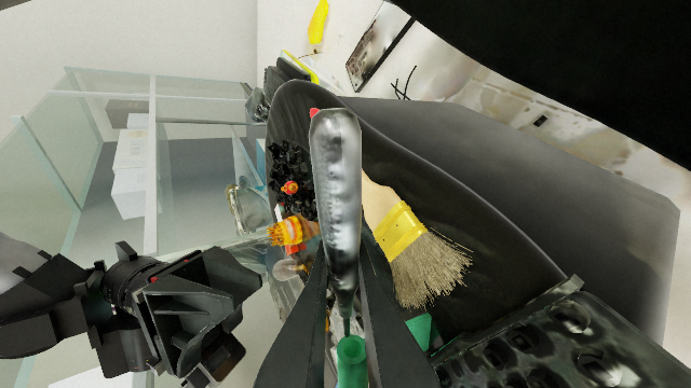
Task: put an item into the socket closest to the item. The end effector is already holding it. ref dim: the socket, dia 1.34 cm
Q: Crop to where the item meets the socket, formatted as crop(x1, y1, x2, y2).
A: crop(300, 270, 410, 380)
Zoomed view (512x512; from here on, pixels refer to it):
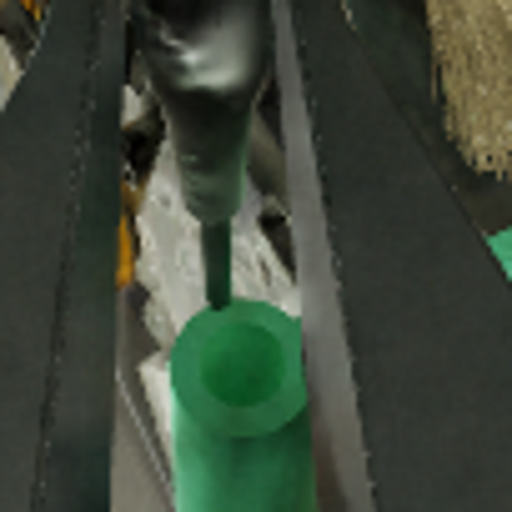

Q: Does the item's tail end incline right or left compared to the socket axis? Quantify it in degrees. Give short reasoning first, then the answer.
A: Leading end at (219,296)
50 mm back along its center line: (204,58)
If it were straight, that would be at (209,23)
The difference has a component of 5.0 px left
At about 7.18 px/mm, that's 5.0 / 7.18 = 0.7 mm
Its tail end leans asin(0.7 / 50) = 1° that way, so its leading end points right
So: 1° left

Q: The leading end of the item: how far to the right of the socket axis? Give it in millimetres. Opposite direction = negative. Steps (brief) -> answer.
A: Leading end at (219,296), socket at (242,362)
Gap along the axis ≈ 3.8 mm
Pushed straight in, it lands at (219,315)
Its miss has a component of 20.9 px left
Scale that way ≈ 6.51 px/mm
Offset = 20.9 / 6.51 = 3.2 mm
So: -3.2

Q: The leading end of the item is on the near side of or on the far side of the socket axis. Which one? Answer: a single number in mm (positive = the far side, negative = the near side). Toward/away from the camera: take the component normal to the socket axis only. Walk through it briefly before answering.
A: Leading end at (219,296), socket at (242,362)
Gap along the axis ≈ 3.8 mm
Pushed straight in, it lands at (219,315)
Its miss has a component of 48.0 px to the far side
Scale that way ≈ 6.04 px/mm
Offset = 48.0 / 6.04 = 7.9 mm
So: 7.9

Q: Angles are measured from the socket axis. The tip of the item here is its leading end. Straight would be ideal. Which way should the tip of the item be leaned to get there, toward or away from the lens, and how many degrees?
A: Toward the lens, 8°

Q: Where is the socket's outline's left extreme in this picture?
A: (197,364)

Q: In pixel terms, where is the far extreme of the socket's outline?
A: (240,322)

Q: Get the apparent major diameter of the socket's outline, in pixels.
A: 88

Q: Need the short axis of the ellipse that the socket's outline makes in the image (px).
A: 84

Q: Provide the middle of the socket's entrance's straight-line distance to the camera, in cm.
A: 18.9 cm

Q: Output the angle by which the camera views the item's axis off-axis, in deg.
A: 34

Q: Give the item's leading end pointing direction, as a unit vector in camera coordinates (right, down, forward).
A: [0.04, 0.91, 0.41]

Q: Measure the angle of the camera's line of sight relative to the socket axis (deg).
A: 39
